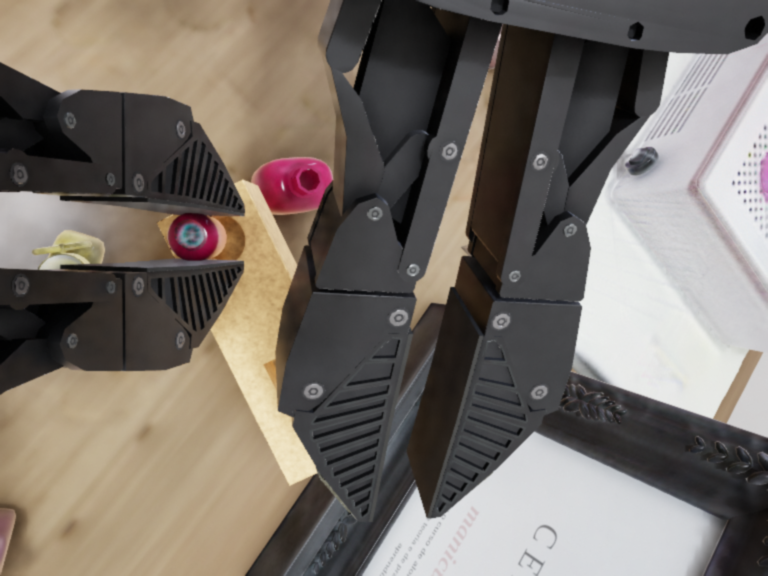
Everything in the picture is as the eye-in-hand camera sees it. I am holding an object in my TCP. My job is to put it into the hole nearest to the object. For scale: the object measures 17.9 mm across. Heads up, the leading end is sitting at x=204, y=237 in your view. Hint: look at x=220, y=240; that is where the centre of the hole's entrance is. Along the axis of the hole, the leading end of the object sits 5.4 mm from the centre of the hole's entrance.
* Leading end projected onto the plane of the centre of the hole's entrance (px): x=208, y=237
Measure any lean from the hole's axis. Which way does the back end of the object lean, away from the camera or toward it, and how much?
Toward the camera, 13 degrees.
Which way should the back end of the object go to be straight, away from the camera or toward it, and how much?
Away from the camera, 13 degrees.
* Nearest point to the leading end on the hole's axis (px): x=216, y=240
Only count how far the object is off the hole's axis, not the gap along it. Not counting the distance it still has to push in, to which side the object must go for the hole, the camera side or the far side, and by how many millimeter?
To the camera side, 5 mm.
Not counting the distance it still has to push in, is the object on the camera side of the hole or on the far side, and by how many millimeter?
On the far side, 5 mm.
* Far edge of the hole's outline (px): x=195, y=239
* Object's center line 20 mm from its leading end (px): x=197, y=237
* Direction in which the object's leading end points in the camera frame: [-0.20, -0.08, 0.98]
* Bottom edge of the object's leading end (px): x=204, y=259
